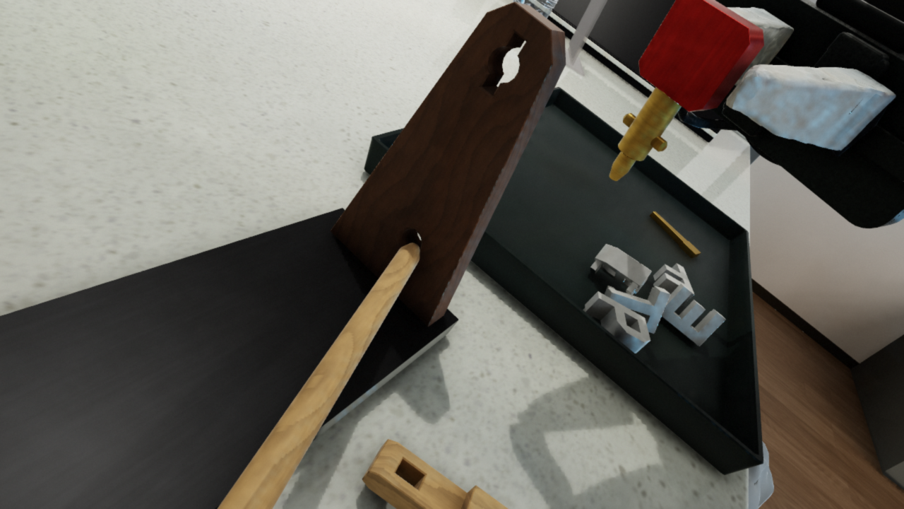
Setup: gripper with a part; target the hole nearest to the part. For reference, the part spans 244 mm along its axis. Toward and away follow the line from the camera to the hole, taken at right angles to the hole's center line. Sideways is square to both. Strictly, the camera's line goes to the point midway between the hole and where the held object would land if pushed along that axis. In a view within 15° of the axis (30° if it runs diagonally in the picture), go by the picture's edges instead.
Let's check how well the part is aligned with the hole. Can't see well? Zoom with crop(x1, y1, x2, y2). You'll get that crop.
crop(340, 200, 440, 300)
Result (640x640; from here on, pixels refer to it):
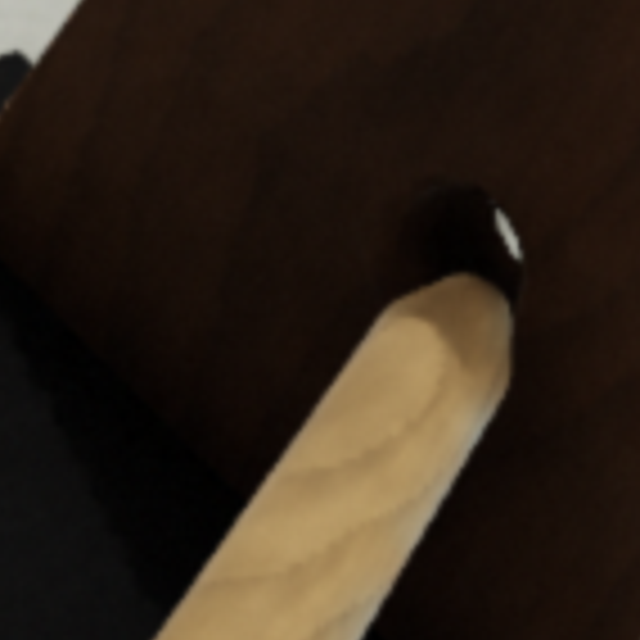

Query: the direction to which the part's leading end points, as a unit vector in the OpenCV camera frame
[0.19, -0.40, 0.89]

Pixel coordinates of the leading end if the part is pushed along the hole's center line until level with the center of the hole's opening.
[505, 296]

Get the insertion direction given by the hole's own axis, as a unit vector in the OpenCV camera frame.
[0.50, -0.28, 0.82]

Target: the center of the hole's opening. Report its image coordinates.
[453, 261]

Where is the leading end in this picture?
[467, 315]

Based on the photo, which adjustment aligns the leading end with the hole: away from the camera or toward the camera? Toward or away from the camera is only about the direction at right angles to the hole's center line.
away

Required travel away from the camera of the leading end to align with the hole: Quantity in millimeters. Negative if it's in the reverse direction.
2.3

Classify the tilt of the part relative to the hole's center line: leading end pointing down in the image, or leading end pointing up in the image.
up

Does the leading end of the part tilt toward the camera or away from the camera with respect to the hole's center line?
away
